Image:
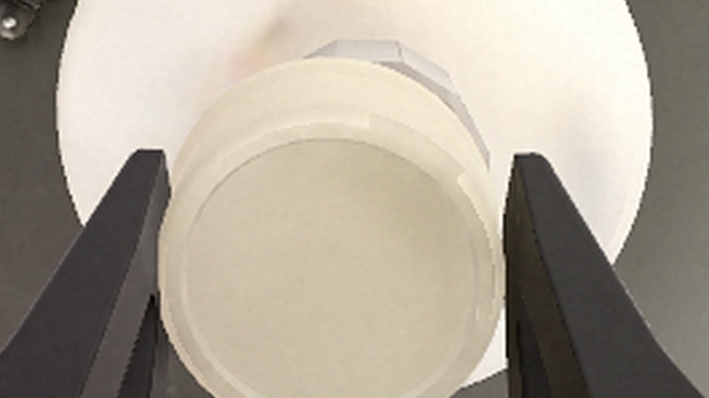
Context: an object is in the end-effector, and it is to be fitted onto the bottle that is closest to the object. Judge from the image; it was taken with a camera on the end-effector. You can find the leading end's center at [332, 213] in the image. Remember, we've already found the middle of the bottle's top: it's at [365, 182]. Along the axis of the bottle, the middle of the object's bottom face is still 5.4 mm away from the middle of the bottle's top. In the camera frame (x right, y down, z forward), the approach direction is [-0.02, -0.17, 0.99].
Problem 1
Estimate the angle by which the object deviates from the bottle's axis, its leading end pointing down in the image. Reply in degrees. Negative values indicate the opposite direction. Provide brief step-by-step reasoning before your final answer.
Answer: Leading end at [332, 213]
20 mm back along its center line: [330, 267]
If it were straight, that would be at [329, 263]
The difference has a component of 3.5 px down in the image
At about 8.93 px/mm, that's 3.5 / 8.93 = 0.4 mm
Its back end leans asin(0.4 / 20) = 1° that way, so its leading end points up in the image
Answer: -1
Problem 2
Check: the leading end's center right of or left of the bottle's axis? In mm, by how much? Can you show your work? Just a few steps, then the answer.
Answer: Leading end at [332, 213], bottle at [365, 182]
Gap along the axis ≈ 5.4 mm
Pushed straight on, it lands at [333, 202]
Its miss has a component of 32.6 px left
Scale that way ≈ 7.83 px/mm
Offset = 32.6 / 7.83 = 4.2 mm
Answer: 4.2 mm left
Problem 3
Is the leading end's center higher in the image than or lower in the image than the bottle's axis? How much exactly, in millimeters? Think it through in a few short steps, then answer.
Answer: Leading end at [332, 213], bottle at [365, 182]
Gap along the axis ≈ 5.4 mm
Pushed straight on, it lands at [333, 202]
Its miss has a component of 20.0 px down in the image
Scale that way ≈ 7.59 px/mm
Offset = 20.0 / 7.59 = 2.6 mm
Answer: 2.6 mm lower
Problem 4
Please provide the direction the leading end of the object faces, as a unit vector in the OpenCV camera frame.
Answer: [-0.03, -0.19, 0.98]
